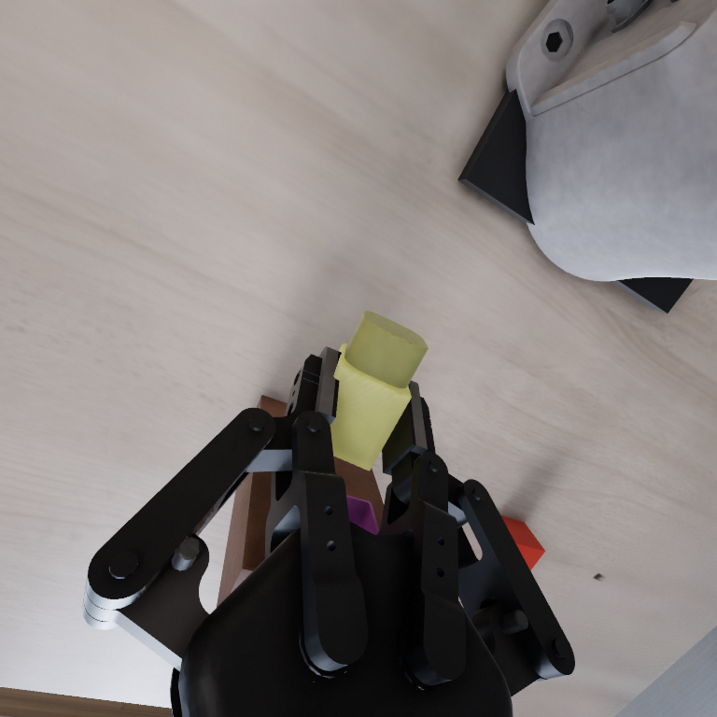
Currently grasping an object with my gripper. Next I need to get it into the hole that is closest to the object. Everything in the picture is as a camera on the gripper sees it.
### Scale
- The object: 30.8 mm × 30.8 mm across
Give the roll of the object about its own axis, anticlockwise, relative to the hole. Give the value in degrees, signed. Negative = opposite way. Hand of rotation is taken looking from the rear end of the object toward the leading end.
-11
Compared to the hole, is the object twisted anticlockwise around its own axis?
no
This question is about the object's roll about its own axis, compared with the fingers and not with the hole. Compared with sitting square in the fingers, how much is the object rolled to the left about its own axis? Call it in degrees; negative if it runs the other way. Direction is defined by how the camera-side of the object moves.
10
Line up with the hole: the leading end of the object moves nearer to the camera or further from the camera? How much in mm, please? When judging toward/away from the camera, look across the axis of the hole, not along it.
nearer, 3 mm
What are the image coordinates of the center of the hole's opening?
x=344, y=519
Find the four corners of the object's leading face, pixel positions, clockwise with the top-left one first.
x=310, y=409, x=368, y=435, x=370, y=471, x=300, y=442
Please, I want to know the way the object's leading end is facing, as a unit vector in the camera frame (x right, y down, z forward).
[-0.44, 0.86, 0.27]
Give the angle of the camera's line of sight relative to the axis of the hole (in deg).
55°
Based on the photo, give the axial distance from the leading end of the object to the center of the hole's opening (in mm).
31 mm
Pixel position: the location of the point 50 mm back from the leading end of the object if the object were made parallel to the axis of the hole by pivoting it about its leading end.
x=389, y=339
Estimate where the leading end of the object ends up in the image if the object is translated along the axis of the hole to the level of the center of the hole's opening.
x=309, y=493
